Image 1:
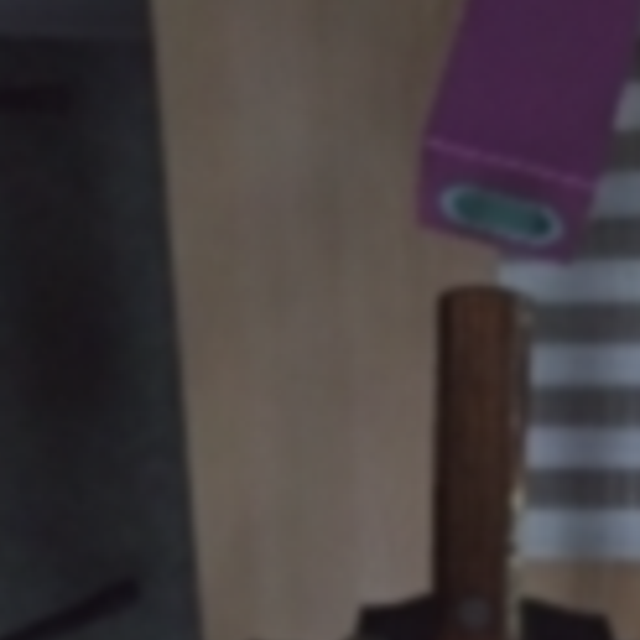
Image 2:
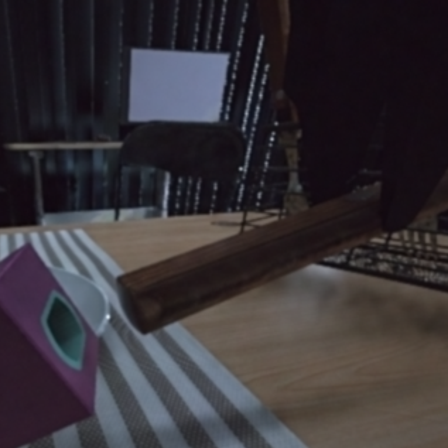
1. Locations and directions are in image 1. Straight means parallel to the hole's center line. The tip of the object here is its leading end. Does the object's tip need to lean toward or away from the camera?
It needs to lean away from the camera.

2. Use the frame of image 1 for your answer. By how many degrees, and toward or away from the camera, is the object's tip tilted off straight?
14 degrees, toward the camera.

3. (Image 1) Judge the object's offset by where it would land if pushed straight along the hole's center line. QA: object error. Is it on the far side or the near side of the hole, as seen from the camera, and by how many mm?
Far side, 3 mm

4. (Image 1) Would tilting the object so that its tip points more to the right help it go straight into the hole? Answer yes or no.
yes
